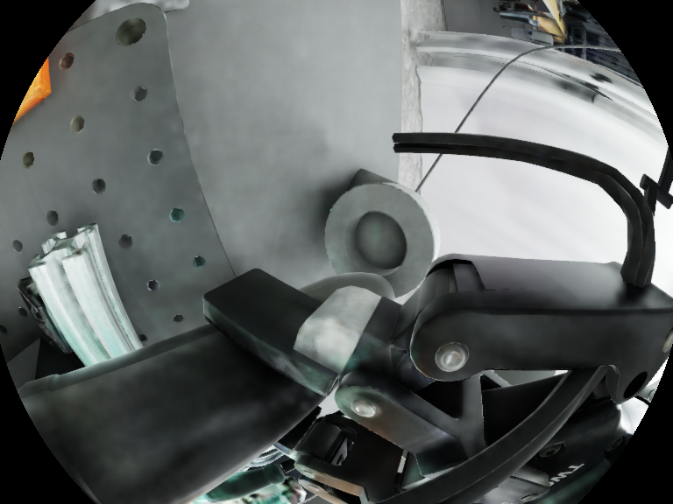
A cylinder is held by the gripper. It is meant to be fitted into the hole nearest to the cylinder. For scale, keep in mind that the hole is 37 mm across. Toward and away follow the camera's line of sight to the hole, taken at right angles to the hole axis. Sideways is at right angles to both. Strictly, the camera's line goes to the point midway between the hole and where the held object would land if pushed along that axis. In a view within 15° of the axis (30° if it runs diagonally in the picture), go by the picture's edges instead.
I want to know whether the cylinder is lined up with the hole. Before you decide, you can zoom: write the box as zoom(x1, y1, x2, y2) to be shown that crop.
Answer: zoom(140, 154, 490, 504)
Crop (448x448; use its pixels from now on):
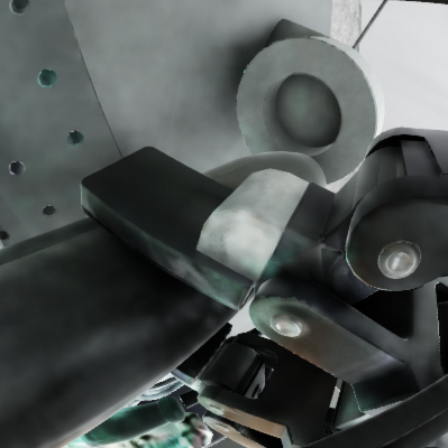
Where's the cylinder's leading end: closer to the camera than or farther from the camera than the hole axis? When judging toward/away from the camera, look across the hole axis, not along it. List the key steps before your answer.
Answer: Leading end at (300, 180), hole at (299, 115)
Gap along the axis ≈ 6.0 mm
Pushed straight in, it lands at (305, 174)
Its miss has a component of 32.6 px farther from the camera
Scale that way ≈ 1.97 px/mm
Offset = 32.6 / 1.97 = 16.5 mm
Final answer: farther
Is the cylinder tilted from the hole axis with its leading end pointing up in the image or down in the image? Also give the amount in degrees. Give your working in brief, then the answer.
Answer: Leading end at (300, 180)
50 mm back along its center line: (230, 229)
If it were straight, that would be at (233, 243)
The difference has a component of 13.9 px up in the image
At about 3.2 px/mm, that's 13.9 / 3.2 = 4.3 mm
Its tail end leans asin(4.3 / 50) = 5° that way, so its leading end points down in the image
Final answer: 5° down
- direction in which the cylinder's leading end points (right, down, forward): [0.55, -0.16, 0.82]
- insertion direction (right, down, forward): [0.53, -0.26, 0.80]
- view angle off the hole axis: 28°
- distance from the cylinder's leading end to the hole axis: 27.4 mm
